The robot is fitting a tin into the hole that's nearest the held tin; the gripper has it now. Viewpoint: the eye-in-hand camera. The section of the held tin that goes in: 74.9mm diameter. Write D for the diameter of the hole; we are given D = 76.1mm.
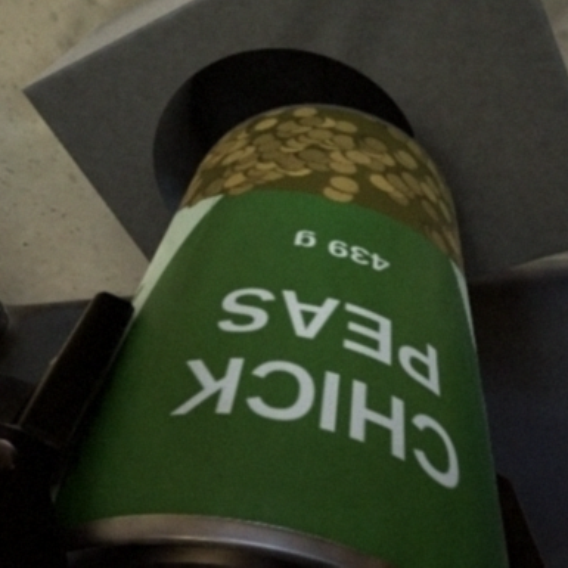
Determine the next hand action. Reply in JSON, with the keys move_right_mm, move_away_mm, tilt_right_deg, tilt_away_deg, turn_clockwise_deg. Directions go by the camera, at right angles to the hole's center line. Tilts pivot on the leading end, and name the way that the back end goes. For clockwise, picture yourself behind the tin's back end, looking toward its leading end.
{"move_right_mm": -12.5, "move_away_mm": -10.5, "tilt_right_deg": 0, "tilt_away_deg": 0, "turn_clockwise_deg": 0}
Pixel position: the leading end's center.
[319, 221]
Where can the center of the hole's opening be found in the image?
[284, 176]
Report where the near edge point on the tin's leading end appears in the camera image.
[347, 106]
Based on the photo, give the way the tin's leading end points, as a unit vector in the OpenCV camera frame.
[0.14, -0.48, 0.87]
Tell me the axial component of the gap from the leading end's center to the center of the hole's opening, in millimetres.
2.9 mm
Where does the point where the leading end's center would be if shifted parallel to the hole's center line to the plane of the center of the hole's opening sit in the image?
[320, 216]
